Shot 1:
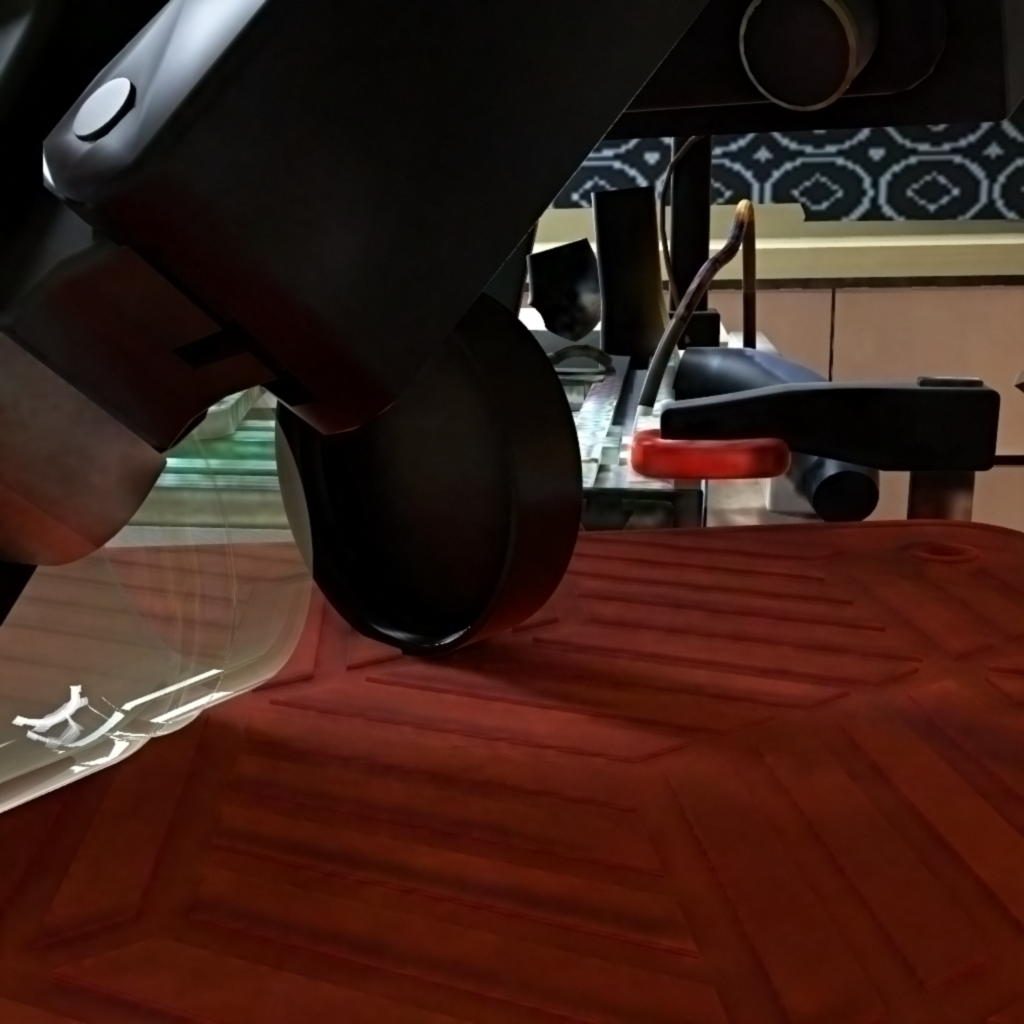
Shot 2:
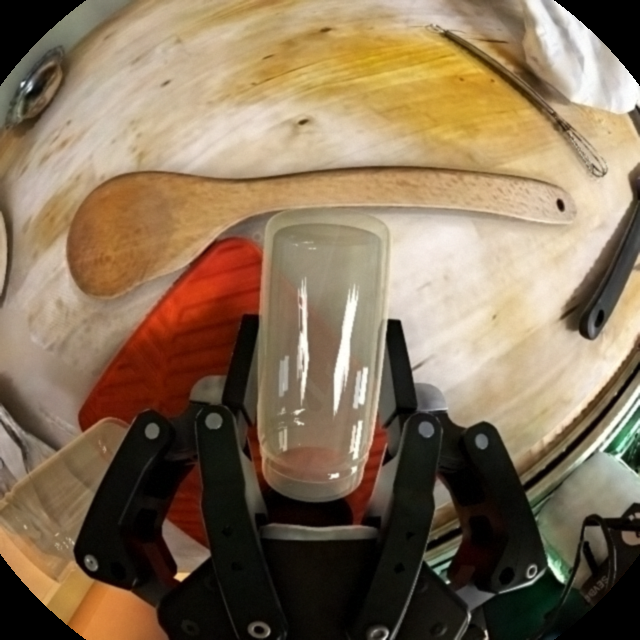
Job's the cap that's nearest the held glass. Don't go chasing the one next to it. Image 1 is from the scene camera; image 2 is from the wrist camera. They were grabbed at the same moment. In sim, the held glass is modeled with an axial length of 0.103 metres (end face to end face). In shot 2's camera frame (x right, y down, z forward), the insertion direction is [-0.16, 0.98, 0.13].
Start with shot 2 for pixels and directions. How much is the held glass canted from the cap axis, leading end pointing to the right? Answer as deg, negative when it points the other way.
5
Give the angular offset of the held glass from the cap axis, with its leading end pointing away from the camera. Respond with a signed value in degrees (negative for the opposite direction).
-1
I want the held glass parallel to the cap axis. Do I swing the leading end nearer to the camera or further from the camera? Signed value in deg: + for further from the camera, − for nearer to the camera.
1
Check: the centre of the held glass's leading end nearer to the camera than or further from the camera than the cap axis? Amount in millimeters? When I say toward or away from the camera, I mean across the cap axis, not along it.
nearer, 0.5 mm
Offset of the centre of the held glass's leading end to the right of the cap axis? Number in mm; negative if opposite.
0.1
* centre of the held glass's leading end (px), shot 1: [185, 511]
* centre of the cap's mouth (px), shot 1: [383, 474]
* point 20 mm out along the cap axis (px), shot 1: [258, 500]
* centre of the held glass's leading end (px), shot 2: [312, 469]
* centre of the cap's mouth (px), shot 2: [304, 511]
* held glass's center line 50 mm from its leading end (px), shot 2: [320, 363]
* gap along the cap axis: 30.1 mm
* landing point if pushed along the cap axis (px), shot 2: [304, 512]
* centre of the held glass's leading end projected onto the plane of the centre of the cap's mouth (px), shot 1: [383, 471]
